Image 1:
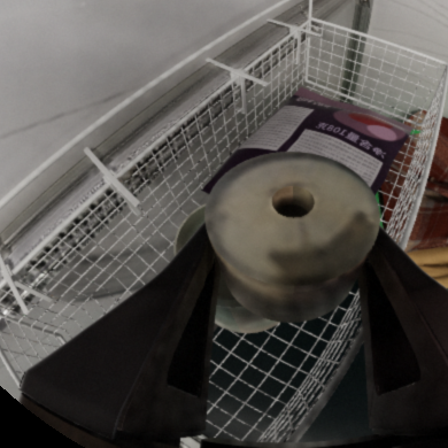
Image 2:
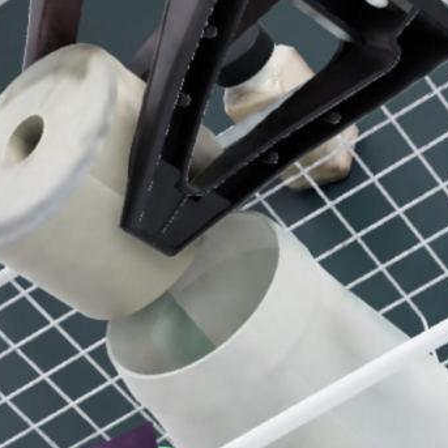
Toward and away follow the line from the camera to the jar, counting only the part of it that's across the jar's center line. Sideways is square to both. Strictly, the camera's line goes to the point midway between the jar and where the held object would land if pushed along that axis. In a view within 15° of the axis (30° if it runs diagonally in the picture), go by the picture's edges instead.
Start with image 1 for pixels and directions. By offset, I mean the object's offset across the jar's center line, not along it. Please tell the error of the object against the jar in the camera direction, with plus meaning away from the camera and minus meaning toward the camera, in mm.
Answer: -13 mm

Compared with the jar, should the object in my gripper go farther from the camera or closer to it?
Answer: It should go farther from the camera.

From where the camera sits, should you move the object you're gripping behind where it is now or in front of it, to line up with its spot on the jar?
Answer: Behind

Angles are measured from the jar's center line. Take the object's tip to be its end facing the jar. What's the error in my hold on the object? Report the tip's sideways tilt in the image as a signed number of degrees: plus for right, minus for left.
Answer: -3°

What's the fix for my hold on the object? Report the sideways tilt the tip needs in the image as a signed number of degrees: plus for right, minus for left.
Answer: 3°

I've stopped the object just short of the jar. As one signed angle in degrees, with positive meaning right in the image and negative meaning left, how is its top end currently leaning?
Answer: 3°

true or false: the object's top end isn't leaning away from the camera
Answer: false

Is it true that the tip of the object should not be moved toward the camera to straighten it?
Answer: Yes

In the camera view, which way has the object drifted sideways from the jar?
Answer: To the right
